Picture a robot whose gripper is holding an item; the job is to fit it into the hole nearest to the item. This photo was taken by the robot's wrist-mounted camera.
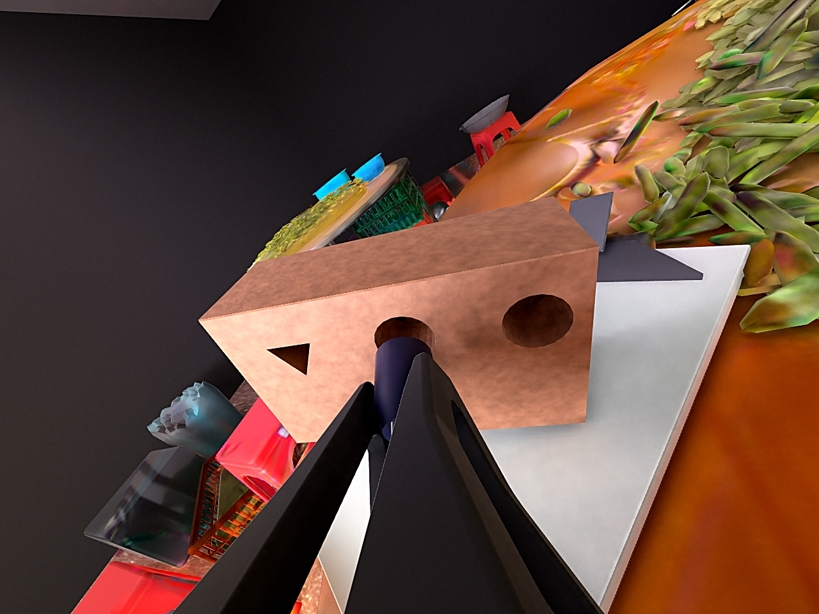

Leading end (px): [403, 358]
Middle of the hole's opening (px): [404, 341]
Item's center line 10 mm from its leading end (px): [405, 382]
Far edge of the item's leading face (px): [400, 377]
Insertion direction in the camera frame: [0.09, -0.58, 0.81]
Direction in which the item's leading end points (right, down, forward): [-0.06, -0.59, 0.81]
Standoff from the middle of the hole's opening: 4.8 mm
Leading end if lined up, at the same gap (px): [403, 351]
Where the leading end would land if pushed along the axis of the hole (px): [405, 348]
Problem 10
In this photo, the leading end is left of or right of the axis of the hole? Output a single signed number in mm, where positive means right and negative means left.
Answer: 0.5
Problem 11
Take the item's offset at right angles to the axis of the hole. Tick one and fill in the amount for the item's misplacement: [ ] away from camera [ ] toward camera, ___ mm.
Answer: Away from camera, 3.1 mm
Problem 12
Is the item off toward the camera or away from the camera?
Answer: away from the camera
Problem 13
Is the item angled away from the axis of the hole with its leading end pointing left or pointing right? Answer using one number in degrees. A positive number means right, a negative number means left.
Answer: -8
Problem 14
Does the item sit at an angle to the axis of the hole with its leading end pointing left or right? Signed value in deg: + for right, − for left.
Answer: -8
